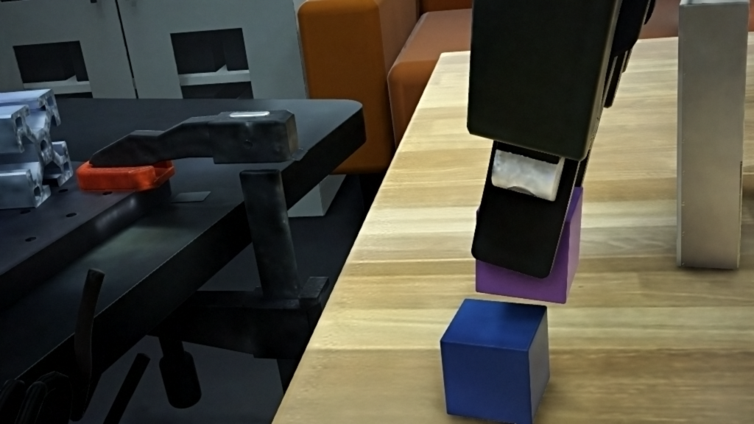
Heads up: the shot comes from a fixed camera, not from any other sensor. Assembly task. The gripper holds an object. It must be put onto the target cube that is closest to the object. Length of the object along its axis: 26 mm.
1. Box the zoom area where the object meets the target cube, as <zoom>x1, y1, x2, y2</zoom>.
<zoom>340, 154, 610, 424</zoom>
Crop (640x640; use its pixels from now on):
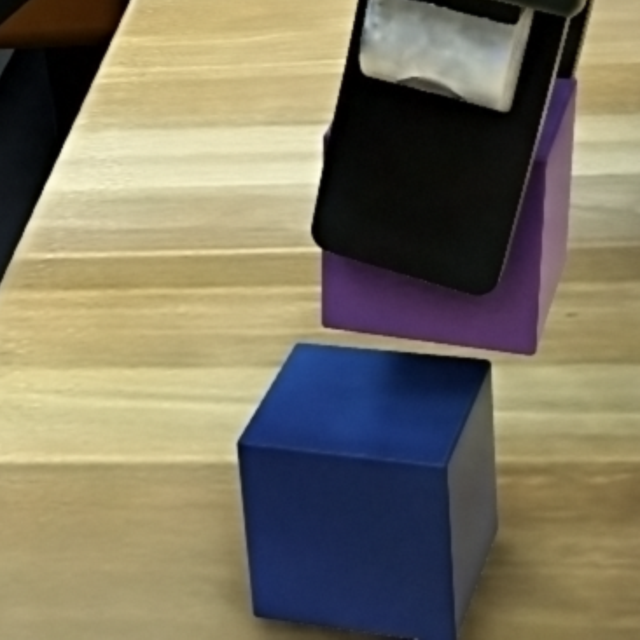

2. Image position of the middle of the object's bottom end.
(446, 294)

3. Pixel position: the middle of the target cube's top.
(366, 398)

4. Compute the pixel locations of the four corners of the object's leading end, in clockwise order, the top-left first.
(367, 237), (566, 261), (535, 358), (319, 329)

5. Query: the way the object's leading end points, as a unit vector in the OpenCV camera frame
[0.04, 0.91, 0.40]

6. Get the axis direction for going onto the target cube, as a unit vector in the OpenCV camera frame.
[0.11, 0.92, 0.38]

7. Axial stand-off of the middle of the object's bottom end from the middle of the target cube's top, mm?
9.9 mm

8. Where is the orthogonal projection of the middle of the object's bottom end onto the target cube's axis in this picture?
(361, 327)

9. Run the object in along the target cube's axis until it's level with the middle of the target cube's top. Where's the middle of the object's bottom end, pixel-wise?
(450, 365)

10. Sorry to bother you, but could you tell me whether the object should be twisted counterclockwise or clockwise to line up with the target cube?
Clockwise

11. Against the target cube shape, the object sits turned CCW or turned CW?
CCW

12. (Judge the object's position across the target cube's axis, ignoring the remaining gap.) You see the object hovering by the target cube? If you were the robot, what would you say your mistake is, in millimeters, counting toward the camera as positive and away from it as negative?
-7.5 mm

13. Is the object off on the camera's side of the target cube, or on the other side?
the other side

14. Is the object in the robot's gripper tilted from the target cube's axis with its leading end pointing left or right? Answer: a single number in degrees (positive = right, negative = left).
-4.3

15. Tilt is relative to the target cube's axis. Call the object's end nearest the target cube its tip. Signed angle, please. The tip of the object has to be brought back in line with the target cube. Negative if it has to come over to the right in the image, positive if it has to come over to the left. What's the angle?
-4.3°

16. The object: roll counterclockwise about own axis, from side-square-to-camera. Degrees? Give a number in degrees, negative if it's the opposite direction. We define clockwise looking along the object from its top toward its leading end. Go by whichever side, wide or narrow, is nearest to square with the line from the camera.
-9.9

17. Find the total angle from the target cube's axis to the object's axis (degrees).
4.4 degrees
